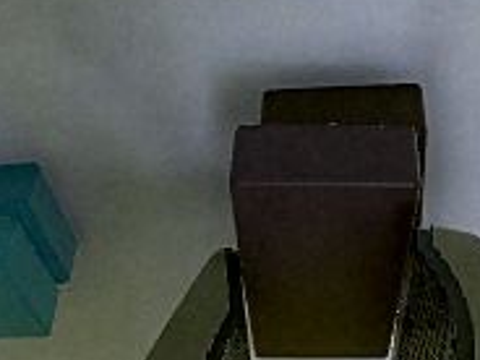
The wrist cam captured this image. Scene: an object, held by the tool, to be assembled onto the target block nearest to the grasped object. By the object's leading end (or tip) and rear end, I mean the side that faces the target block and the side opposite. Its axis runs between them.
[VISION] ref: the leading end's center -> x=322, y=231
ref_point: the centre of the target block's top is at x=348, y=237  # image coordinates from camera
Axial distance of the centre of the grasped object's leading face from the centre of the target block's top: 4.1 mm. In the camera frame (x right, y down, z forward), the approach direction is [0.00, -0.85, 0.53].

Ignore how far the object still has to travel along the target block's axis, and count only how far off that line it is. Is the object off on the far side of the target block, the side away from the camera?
No

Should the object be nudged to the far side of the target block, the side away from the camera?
Yes

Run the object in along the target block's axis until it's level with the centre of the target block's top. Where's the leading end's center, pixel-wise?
x=322, y=214

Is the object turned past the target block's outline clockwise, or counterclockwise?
clockwise

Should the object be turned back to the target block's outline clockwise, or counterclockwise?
counterclockwise

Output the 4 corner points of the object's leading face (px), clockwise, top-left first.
x=232, y=121, x=416, y=122, x=386, y=310, x=256, y=309

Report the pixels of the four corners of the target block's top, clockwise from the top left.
x=254, y=136, x=430, y=128, x=417, y=311, x=289, y=316

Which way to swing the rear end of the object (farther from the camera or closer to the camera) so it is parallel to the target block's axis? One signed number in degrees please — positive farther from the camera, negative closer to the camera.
-1

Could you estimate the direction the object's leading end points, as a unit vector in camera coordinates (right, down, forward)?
[0.00, -0.86, 0.51]

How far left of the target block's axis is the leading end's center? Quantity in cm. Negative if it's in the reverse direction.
0.51

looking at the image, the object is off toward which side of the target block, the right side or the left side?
the left side
